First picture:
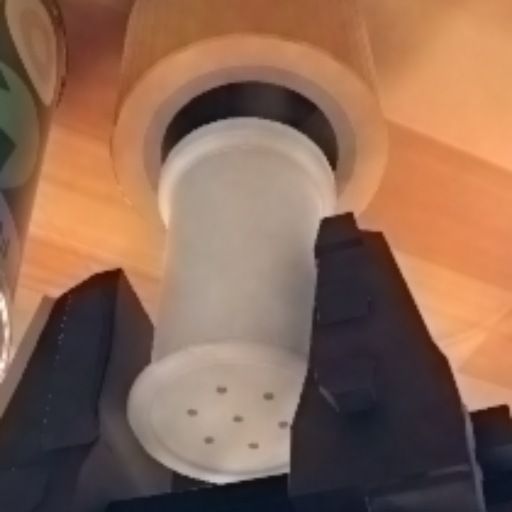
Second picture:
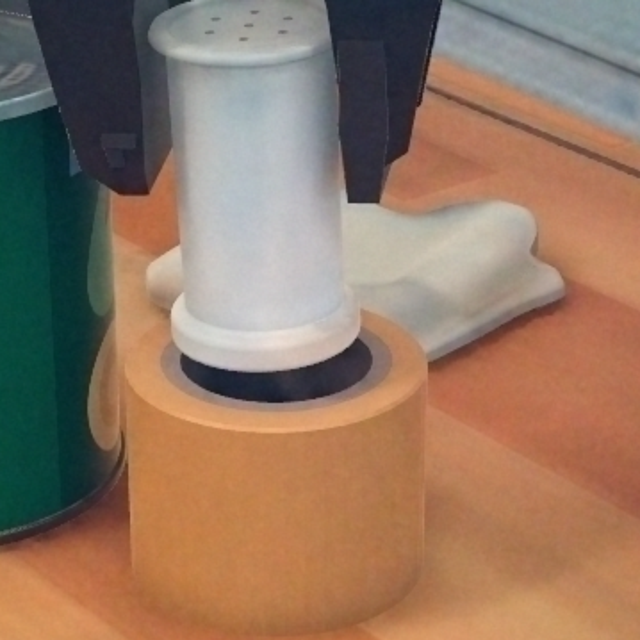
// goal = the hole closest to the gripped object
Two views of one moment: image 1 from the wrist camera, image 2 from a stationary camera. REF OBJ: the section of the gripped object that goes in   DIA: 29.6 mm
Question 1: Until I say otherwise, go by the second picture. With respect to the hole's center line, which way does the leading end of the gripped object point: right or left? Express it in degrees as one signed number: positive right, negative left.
3
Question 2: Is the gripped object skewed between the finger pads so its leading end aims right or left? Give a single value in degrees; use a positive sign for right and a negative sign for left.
0
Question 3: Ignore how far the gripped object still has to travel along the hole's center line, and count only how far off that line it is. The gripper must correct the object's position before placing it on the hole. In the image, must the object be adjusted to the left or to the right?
To the right
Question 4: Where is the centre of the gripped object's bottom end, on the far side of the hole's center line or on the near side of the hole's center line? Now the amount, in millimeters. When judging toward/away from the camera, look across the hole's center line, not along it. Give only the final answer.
near side, 2 mm
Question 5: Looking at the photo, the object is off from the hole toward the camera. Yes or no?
Yes
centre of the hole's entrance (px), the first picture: [249, 156]
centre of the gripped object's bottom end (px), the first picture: [247, 186]
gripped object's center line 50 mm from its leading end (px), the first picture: [238, 416]
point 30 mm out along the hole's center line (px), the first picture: [253, 274]
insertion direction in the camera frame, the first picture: [-0.02, -0.61, 0.80]
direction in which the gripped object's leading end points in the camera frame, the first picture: [0.02, -0.62, 0.79]
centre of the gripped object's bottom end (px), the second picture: [266, 332]
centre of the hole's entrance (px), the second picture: [276, 359]
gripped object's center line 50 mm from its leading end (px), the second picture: [249, 27]
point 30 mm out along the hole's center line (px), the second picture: [275, 183]
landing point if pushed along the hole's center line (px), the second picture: [266, 364]
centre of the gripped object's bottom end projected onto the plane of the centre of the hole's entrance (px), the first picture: [246, 167]
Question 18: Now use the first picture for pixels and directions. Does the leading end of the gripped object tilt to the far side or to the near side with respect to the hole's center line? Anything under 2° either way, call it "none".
none
